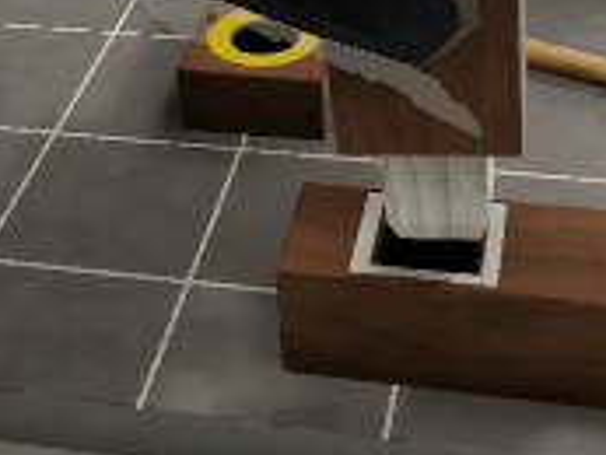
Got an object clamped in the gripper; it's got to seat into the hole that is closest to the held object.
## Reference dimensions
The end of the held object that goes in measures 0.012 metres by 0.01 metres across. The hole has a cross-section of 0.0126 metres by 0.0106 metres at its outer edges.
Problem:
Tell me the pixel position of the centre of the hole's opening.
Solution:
[429, 237]
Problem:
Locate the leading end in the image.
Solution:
[442, 218]
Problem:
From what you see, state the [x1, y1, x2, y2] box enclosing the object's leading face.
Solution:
[395, 196, 488, 242]
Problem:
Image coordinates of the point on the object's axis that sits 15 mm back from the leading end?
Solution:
[435, 117]
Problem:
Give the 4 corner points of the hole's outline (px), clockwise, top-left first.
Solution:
[384, 204], [487, 213], [479, 272], [370, 261]
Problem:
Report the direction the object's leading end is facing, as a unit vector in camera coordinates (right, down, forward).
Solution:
[0.12, 0.79, 0.61]
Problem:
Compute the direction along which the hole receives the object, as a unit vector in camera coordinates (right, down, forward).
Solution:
[0.04, 0.79, 0.62]
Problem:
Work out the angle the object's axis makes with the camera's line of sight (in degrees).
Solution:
50
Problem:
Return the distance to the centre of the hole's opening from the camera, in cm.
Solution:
16.2 cm
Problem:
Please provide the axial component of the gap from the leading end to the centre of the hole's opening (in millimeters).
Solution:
6.0
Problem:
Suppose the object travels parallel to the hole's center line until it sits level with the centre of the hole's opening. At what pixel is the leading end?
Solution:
[441, 256]
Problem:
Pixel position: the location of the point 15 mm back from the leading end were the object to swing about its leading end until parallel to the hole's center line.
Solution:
[446, 117]
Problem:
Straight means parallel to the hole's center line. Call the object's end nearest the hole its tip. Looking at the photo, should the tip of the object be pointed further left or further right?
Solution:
It should be pointed further left.
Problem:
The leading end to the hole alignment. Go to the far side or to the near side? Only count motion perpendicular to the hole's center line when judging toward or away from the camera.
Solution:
far side
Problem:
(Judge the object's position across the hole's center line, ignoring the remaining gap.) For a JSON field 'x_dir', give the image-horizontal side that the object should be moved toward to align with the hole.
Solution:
left
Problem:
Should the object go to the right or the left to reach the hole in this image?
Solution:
The left
